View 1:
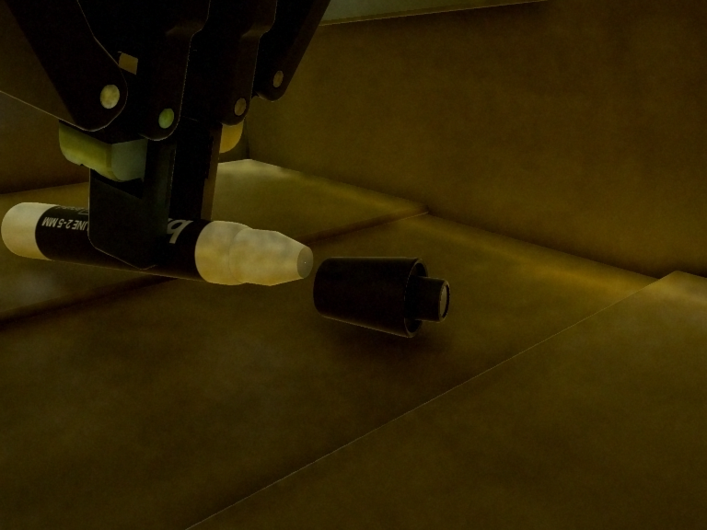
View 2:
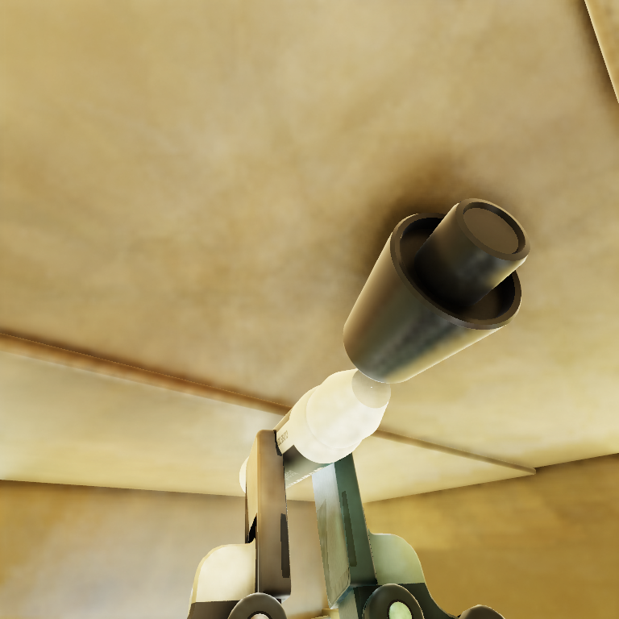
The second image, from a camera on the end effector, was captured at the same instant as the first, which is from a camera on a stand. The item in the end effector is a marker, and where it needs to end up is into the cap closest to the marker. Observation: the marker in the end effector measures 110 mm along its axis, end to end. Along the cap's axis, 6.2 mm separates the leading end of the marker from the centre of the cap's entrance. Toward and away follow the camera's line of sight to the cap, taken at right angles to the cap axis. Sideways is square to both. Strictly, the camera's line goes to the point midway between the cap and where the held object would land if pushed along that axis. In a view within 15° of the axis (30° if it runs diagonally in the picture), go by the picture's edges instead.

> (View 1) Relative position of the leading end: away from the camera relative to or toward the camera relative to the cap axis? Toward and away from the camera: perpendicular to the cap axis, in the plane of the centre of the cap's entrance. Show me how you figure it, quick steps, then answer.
View 1: leading end at [305, 262], cap at [328, 286]
View 2: leading end at [371, 387], cap at [381, 343]
Let g be the gap along the axis, d the offset away from view 1's camera, and s the offset downward in view 1
s ≈ -5.5 mm
In view 1 it looks 6.6 mm out along the axis: 0.9 g - 0.44 d - 0.01 s = 6.6
In view 2 it looks 4.1 mm across the axis (right is positive): -0.93 d - 0.37 s = 4.1
Solving: g = 6.2 mm, d = -2.2 mm
Answer: Toward
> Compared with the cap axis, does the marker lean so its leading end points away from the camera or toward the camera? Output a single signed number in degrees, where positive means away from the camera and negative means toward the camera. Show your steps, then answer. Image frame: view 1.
Leading end at [305, 262]
50 mm back along its center line: [158, 244]
If it were straight, that would be at [154, 246]
The difference has a component of 3.5 px away from the camera
At about 2.5 px/mm, that's 3.5 / 2.5 = 1.4 mm
Its tail end leans asin(1.4 / 50) = 2° that way, so its leading end points toward the camera
Answer: -2
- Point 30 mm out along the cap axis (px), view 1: [231, 274]
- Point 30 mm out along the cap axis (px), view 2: [330, 397]
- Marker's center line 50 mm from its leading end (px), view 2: [298, 445]
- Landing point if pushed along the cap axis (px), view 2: [385, 374]
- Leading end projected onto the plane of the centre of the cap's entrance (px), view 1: [326, 264]
